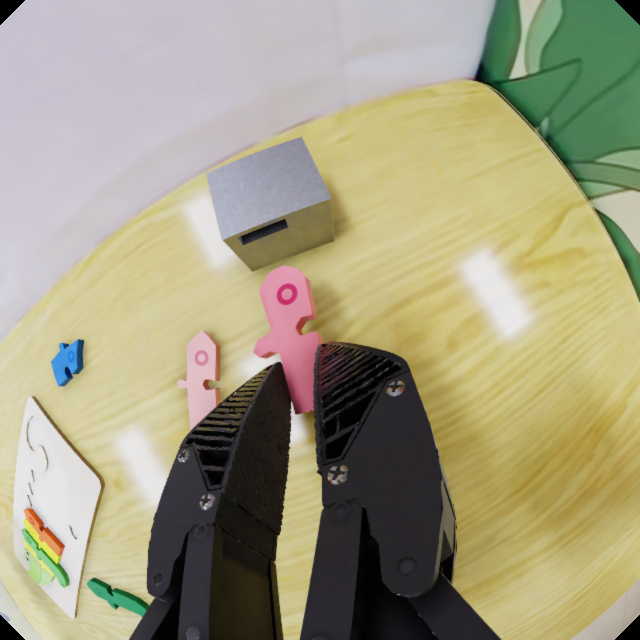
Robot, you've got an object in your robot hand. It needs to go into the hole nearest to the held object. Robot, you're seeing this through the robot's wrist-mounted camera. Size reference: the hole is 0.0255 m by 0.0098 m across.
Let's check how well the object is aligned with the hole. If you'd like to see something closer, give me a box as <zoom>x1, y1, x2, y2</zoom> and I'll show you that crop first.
<zoom>120, 160, 410, 450</zoom>
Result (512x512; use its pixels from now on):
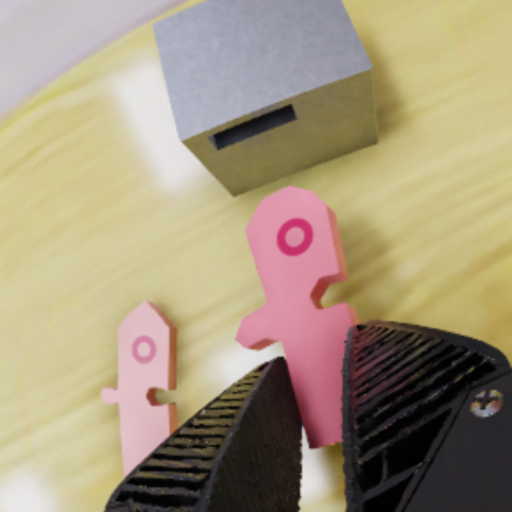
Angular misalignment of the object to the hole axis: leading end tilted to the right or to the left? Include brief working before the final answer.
Leading end at (282, 196)
50 mm back along its center line: (333, 375)
If it were straight, that would be at (344, 374)
The difference has a component of 10.7 px to the left
At about 4.08 px/mm, that's 10.7 / 4.08 = 2.6 mm
Its back end leans asin(2.6 / 50) = 3° that way, so its leading end points to the right
Answer: right
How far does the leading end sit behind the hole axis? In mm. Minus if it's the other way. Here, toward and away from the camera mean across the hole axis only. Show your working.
Leading end at (282, 196), hole at (253, 127)
Gap along the axis ≈ 24.0 mm
Pushed straight in, it lands at (257, 122)
Its miss has a component of 3.2 px toward the viewer
Scale that way ≈ 1.69 px/mm
Offset = 3.2 / 1.69 = 1.9 mm
Answer: -1.9
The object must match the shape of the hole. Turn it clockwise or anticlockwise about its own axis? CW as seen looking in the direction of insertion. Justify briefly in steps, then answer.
Across its leading end, its midline runs from (263, 204) to (301, 187)
Matched to the hole, that would run from (262, 203) to (302, 189)
So it's rolled about 11° anticlockwise
Answer: clockwise
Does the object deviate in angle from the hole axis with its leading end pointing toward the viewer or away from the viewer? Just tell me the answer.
away
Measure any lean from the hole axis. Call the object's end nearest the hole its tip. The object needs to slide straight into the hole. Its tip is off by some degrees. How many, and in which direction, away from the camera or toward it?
8 degrees, away from the camera.
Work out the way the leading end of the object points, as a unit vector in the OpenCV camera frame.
[-0.29, -0.91, 0.30]
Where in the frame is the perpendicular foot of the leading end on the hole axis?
(277, 200)
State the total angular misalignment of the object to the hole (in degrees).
8
